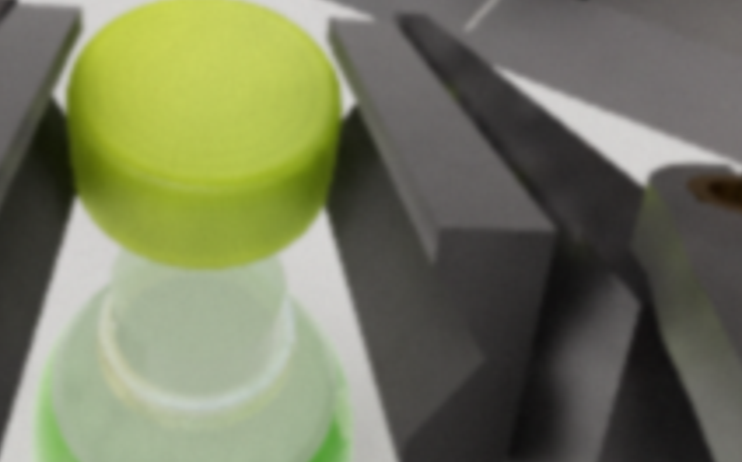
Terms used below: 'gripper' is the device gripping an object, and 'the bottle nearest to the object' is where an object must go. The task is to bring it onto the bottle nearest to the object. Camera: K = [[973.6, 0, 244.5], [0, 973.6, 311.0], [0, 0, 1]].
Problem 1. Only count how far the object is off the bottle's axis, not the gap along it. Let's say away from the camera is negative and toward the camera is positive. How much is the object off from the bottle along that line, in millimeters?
+3 mm

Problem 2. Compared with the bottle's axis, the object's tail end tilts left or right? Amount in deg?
0°
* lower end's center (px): (203, 162)
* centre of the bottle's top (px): (198, 281)
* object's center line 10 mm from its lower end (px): (205, 103)
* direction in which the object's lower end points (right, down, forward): [-0.06, 0.52, 0.85]
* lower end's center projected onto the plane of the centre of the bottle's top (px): (199, 298)
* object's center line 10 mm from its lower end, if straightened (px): (205, 103)
